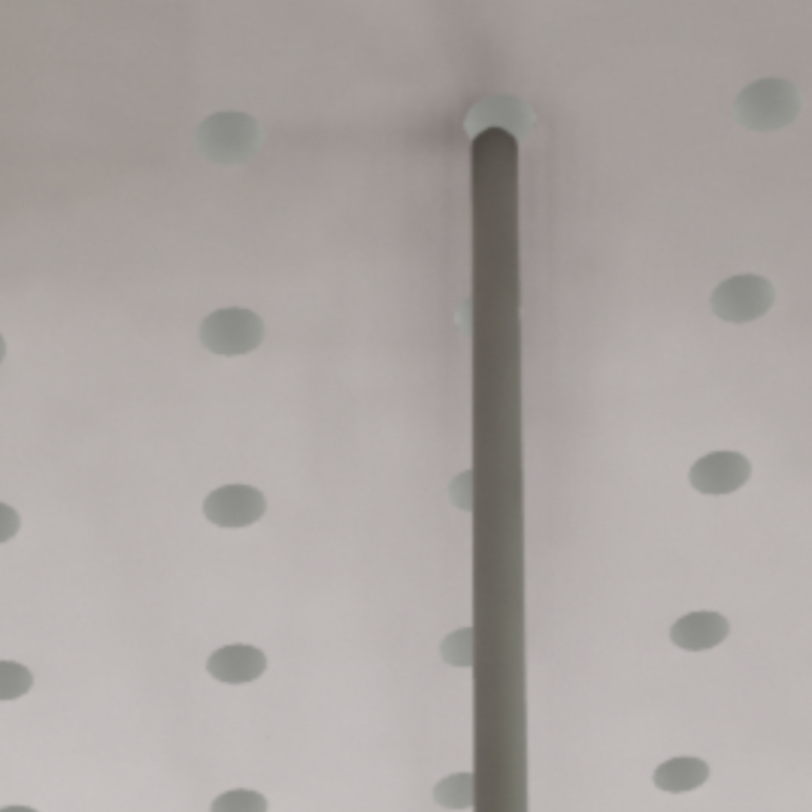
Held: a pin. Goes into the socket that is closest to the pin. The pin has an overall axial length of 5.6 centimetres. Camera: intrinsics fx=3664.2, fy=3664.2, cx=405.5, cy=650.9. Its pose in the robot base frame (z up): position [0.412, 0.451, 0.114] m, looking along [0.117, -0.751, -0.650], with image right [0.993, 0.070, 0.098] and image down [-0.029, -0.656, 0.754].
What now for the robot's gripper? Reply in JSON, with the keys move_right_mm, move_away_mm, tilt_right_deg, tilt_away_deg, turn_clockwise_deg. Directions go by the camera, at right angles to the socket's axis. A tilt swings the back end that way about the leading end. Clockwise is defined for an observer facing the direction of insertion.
{"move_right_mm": 0.3, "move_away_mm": 0.1, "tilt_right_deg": 6, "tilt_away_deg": 0, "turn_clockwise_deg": 0}
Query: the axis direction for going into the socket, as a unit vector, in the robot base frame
[0.00, 0.00, -1.00]
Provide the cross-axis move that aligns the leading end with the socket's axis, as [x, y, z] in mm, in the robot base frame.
[0.3, 0.0, 0.0]
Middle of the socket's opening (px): [499, 120]
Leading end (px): [494, 135]
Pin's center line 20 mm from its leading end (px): [498, 546]
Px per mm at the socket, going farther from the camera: 20.7
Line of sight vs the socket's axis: 42 degrees
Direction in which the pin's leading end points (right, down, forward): [0.01, -0.77, 0.64]
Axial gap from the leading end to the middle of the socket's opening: 0.8 mm
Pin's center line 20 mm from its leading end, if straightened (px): [563, 539]
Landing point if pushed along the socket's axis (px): [491, 120]
